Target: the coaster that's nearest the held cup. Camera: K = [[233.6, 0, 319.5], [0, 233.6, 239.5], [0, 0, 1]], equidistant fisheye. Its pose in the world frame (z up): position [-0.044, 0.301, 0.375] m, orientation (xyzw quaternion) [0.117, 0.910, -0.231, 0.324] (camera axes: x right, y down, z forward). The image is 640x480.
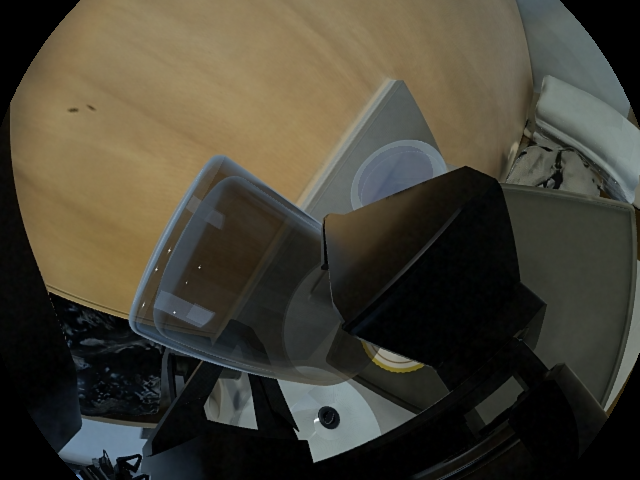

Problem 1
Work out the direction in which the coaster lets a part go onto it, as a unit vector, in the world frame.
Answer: [0.00, 0.00, -1.00]
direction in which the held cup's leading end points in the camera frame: [0.66, 0.48, 0.57]
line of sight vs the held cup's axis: 44 deg
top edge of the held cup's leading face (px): (344,253)
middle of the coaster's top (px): (400,325)
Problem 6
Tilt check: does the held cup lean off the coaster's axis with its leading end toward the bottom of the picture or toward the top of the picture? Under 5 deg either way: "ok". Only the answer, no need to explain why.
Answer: down
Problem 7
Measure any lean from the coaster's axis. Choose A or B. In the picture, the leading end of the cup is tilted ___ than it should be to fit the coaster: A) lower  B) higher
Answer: A
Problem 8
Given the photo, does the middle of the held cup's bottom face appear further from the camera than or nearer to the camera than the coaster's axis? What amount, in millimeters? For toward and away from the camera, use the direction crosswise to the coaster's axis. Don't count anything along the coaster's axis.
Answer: 4.1 mm further
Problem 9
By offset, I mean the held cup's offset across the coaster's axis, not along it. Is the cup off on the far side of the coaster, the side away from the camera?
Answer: Yes
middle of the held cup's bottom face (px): (327,315)
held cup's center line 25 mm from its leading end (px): (291,300)
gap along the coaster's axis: 92.8 mm
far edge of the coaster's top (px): (360,321)
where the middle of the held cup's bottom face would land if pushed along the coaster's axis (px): (396,324)
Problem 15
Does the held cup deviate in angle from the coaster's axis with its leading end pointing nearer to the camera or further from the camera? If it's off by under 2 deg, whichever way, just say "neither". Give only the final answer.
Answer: nearer
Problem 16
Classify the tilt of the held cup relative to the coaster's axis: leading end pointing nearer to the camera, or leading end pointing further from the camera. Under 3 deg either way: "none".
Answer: nearer
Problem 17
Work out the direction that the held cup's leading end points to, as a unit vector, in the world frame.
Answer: [-0.03, 0.17, -0.98]
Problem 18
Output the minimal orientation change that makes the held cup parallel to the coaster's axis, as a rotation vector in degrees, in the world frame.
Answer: [-10, -1, 0]
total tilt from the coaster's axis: 10 deg
